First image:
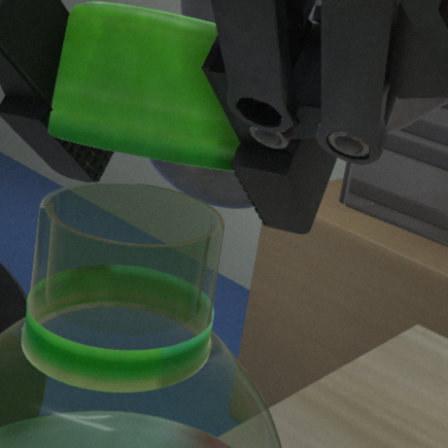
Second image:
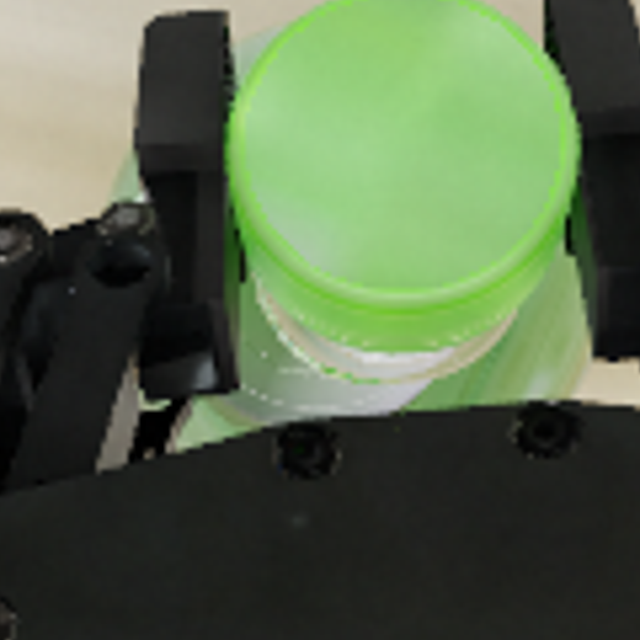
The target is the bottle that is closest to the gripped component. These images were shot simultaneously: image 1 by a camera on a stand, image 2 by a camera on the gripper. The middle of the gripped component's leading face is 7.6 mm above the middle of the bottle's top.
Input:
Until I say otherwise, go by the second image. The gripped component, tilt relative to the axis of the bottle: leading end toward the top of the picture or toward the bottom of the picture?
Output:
Down
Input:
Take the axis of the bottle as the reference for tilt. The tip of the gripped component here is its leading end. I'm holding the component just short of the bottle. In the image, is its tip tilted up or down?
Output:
Down
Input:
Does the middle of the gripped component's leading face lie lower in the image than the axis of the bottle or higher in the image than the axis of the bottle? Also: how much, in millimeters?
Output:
Higher, 5.0 mm
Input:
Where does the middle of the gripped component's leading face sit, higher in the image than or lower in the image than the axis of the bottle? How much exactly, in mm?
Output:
Higher, 5.0 mm
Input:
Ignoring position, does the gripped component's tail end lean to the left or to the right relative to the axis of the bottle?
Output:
Left
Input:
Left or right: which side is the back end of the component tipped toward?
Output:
Left
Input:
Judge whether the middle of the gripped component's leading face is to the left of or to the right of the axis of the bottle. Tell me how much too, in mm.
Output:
Left, 0.6 mm
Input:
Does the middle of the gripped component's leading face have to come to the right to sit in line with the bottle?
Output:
Yes
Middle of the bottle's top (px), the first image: (135, 212)
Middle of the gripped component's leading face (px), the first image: (160, 153)
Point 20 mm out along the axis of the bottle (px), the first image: (151, 70)
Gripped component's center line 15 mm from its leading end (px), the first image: (177, 47)
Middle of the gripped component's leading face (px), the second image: (401, 196)
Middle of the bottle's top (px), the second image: (401, 254)
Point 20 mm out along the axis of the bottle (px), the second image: (420, 245)
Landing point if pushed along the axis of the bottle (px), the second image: (394, 202)
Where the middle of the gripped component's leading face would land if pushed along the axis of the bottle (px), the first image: (154, 203)
